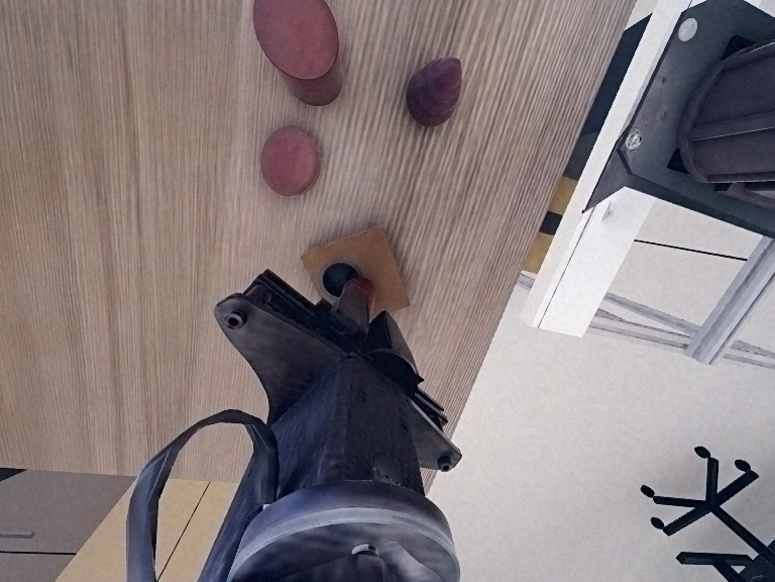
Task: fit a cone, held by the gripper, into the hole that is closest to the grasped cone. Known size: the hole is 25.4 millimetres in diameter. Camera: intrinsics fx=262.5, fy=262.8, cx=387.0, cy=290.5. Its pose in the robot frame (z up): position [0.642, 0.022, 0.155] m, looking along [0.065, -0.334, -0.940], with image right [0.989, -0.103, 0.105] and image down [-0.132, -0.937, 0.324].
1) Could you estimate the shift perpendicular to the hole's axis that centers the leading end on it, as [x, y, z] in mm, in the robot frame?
[-11.5, 10.9, 0.0]

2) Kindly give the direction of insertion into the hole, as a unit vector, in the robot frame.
[0.00, 0.00, -1.00]

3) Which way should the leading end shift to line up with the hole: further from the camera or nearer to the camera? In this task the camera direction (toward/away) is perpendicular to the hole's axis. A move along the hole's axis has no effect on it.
Nearer

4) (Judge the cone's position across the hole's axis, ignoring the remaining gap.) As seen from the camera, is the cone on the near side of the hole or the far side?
far

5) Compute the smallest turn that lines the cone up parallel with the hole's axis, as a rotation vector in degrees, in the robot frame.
[1, -1, 0]

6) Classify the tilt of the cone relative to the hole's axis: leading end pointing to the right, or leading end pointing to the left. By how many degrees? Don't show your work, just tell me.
1° left

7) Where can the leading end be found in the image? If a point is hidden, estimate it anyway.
(359, 292)

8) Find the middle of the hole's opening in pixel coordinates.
(340, 280)

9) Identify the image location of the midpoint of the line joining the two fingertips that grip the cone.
(362, 314)

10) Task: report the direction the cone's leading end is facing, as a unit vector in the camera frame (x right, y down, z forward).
[-0.12, -0.31, 0.94]

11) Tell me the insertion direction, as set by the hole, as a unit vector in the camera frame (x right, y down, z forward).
[-0.10, -0.32, 0.94]

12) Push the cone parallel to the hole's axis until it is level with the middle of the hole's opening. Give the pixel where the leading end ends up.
(359, 292)
